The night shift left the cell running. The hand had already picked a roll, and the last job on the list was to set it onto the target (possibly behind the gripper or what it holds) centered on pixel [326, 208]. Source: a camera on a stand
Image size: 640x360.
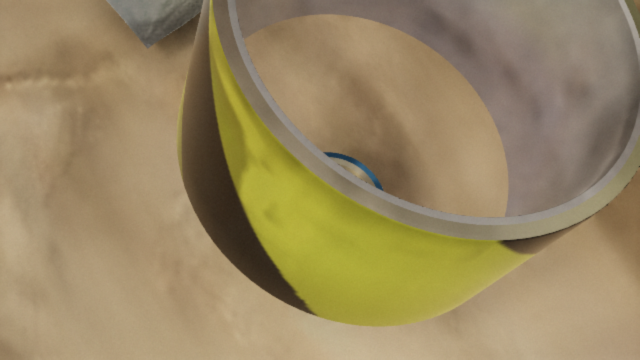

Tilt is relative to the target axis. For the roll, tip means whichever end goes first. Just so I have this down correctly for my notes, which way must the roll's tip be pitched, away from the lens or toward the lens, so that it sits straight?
Away
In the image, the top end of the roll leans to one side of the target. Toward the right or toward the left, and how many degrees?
Toward the right, 15°
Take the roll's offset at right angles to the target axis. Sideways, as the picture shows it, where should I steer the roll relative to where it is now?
Further left
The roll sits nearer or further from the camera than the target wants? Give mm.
Further, 3.6 mm.
